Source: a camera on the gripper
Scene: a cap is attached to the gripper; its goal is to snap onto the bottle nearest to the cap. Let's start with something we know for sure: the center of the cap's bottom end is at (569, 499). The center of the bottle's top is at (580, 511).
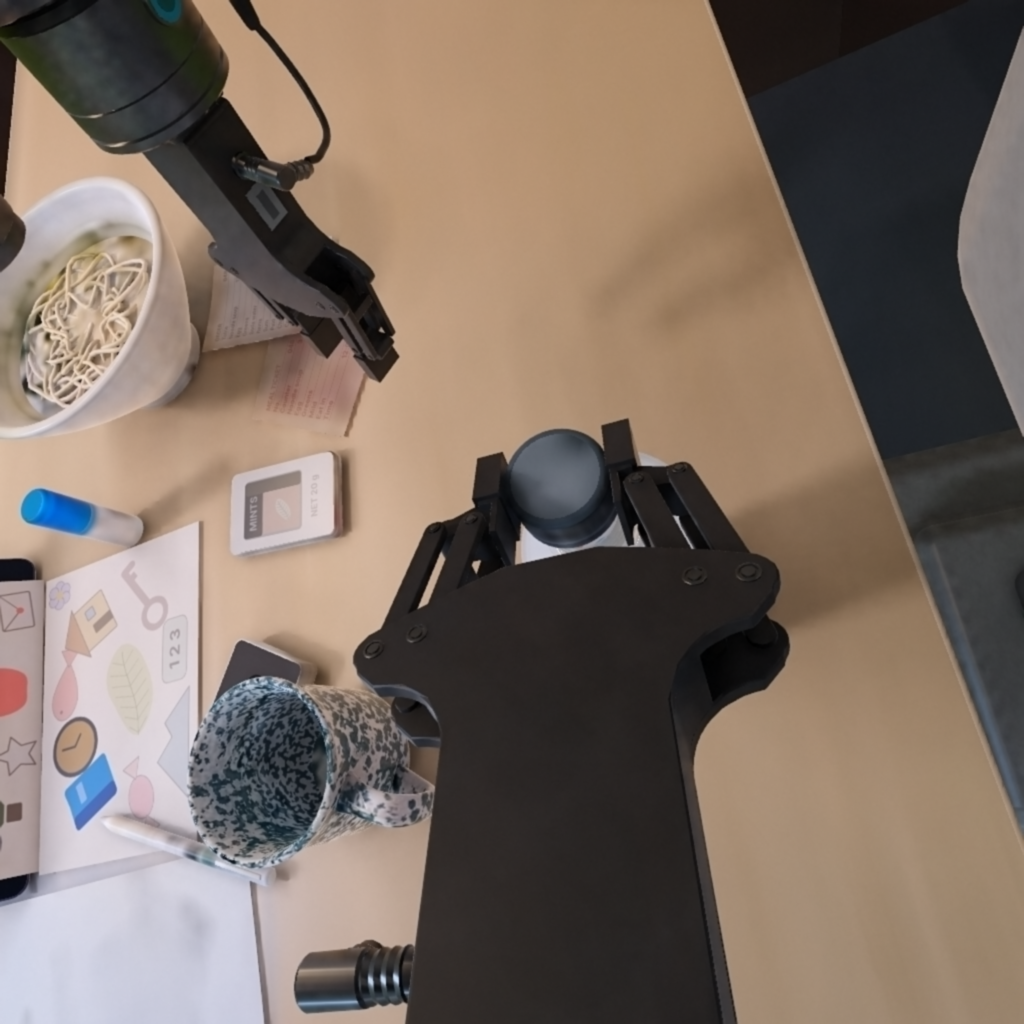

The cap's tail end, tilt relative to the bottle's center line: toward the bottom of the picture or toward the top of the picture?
up

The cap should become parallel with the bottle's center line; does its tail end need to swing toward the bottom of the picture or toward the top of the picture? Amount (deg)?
6° down

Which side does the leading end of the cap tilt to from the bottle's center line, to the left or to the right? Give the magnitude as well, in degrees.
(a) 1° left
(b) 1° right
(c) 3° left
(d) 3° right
c

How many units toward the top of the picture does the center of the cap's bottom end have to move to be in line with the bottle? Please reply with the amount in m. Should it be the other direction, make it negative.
-0.0021

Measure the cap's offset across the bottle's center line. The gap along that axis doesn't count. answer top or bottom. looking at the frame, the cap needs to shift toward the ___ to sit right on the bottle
bottom

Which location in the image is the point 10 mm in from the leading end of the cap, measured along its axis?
(561, 486)

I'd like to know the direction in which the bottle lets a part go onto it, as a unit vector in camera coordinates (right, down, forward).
[0.36, 0.25, 0.90]

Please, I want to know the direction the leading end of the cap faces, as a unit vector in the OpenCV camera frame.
[0.31, 0.35, 0.88]

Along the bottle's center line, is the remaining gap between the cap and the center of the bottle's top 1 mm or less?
no

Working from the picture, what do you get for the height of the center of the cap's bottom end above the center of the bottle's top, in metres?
0.0069

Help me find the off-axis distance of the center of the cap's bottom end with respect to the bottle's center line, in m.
0.0024
